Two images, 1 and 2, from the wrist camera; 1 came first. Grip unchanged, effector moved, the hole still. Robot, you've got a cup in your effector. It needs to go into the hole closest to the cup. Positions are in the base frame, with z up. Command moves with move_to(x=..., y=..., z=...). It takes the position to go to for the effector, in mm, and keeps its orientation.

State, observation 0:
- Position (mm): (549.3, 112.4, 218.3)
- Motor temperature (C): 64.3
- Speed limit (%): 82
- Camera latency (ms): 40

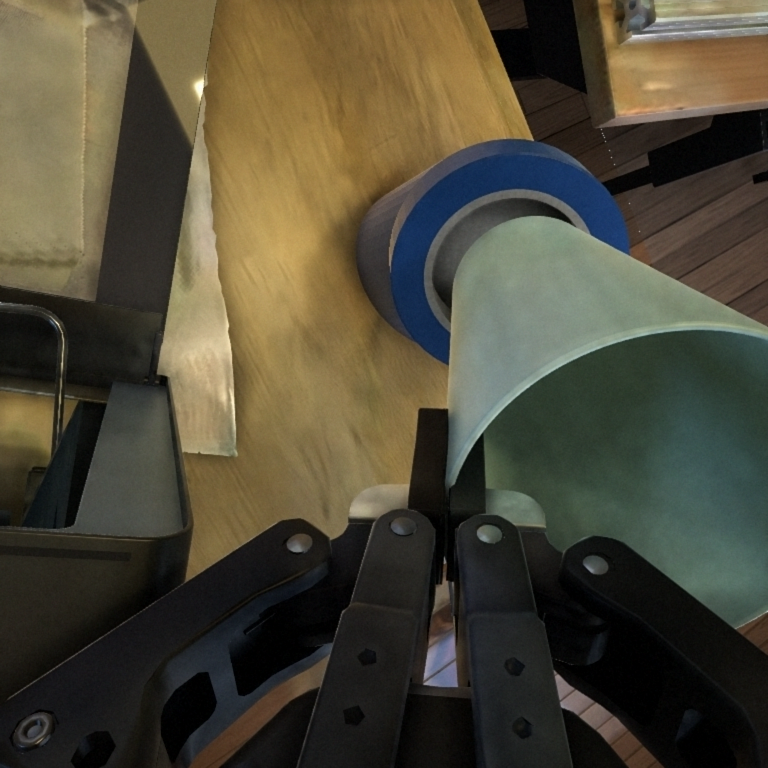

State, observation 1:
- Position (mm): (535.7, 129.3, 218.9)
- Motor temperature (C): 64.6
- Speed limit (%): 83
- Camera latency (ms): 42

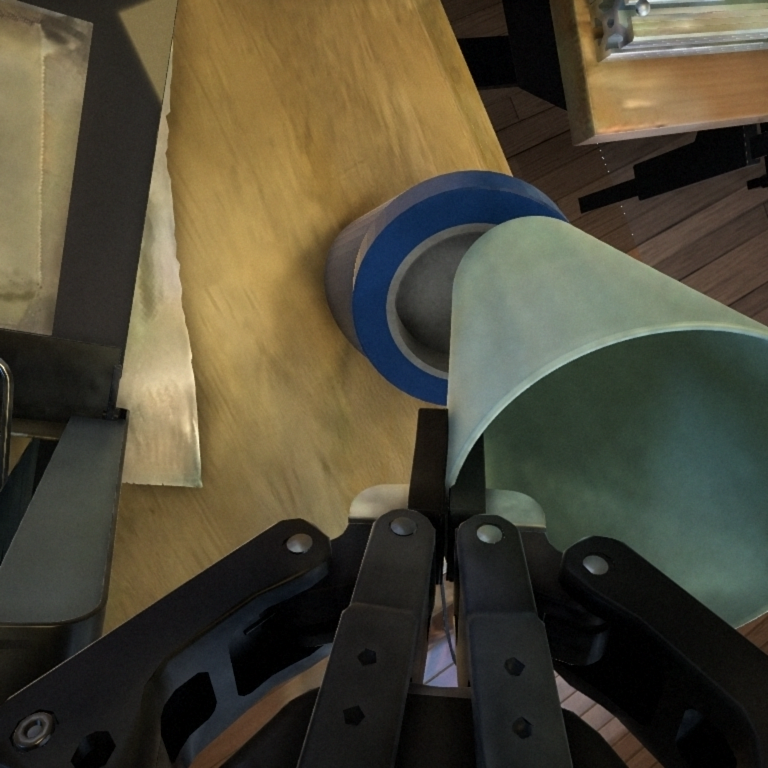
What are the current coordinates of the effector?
(535.7, 129.3, 218.9)
